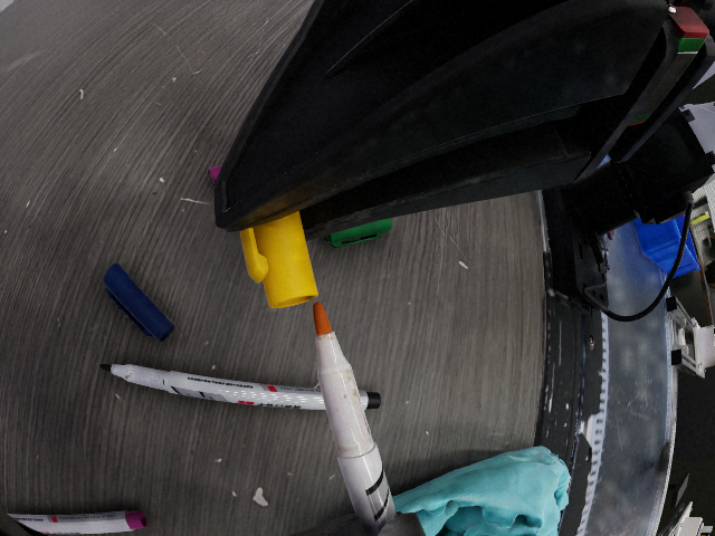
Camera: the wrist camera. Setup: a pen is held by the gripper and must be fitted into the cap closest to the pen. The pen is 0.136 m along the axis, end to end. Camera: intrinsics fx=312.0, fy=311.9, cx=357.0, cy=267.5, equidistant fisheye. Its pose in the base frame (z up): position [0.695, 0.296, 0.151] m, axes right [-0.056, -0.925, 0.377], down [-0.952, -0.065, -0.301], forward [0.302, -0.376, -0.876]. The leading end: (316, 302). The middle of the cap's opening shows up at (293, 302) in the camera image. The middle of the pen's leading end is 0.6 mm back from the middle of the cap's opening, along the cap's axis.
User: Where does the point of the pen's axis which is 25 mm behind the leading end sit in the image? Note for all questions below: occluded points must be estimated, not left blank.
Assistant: (343, 406)
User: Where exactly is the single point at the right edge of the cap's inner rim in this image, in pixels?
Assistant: (314, 296)
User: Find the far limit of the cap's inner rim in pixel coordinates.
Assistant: (295, 304)
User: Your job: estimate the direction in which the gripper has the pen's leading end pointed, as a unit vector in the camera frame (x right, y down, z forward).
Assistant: [-0.24, -0.96, 0.12]
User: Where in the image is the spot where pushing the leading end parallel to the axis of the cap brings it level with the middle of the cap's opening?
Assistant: (315, 299)
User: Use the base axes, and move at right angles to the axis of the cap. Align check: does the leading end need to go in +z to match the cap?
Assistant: yes
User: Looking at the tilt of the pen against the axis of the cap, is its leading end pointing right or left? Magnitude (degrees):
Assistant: 1 deg right
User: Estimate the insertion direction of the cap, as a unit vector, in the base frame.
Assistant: [0.97, 0.24, 0.02]
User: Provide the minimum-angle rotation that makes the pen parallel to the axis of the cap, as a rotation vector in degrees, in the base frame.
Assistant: [-1, 4, 0]
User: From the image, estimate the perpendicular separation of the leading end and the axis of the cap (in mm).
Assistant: 6.8
